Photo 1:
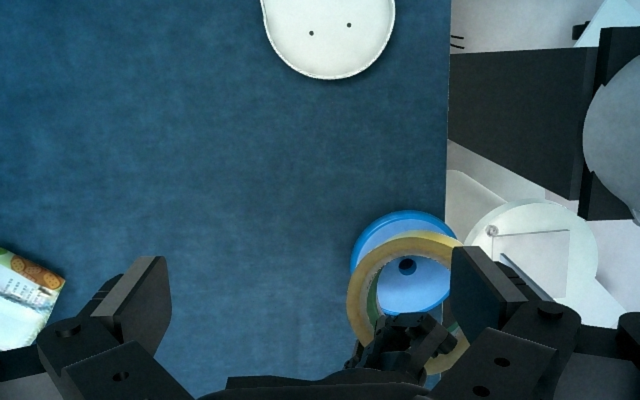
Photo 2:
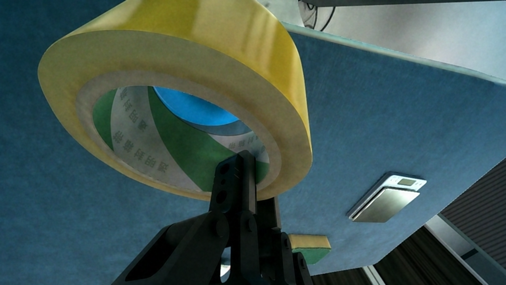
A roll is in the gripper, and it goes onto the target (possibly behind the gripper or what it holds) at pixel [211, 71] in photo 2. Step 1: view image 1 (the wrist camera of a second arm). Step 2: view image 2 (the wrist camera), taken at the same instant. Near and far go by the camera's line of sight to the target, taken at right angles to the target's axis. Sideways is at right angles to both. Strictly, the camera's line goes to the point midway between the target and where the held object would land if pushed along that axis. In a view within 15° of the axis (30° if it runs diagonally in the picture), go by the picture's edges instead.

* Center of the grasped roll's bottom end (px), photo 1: (420, 291)
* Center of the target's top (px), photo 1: (407, 267)
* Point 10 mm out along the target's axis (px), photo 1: (410, 271)
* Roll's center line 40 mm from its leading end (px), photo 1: (414, 302)
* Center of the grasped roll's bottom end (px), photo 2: (213, 94)
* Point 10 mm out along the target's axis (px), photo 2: (211, 74)
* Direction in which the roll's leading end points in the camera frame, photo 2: [0.12, -0.78, 0.61]
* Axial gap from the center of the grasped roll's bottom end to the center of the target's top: 50.6 mm
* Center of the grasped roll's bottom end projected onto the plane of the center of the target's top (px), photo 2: (211, 71)
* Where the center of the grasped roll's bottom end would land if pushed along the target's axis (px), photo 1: (407, 267)
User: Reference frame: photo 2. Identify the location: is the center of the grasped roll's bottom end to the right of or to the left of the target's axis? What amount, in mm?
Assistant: Right, 0.3 mm
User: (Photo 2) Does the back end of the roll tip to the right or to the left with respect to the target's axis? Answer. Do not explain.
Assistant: Left
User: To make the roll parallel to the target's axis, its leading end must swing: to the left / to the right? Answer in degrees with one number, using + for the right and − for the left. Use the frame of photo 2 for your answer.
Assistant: -17.8
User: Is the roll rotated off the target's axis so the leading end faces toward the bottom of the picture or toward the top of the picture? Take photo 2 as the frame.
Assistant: Up
